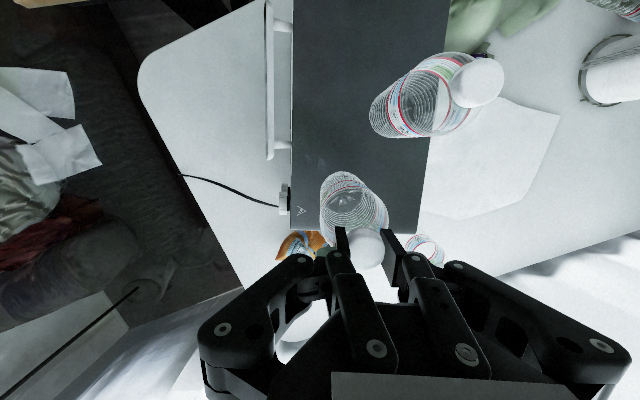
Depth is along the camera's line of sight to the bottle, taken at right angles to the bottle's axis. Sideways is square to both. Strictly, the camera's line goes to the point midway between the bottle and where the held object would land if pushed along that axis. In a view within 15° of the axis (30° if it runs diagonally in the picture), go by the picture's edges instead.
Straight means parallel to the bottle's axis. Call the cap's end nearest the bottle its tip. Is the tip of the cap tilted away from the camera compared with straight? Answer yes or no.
no

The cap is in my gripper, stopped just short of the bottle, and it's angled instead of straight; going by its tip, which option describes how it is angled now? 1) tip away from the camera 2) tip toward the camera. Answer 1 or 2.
2

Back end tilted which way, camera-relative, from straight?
Away from the camera.

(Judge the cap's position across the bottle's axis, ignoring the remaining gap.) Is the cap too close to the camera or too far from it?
Too close

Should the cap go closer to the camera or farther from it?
Farther
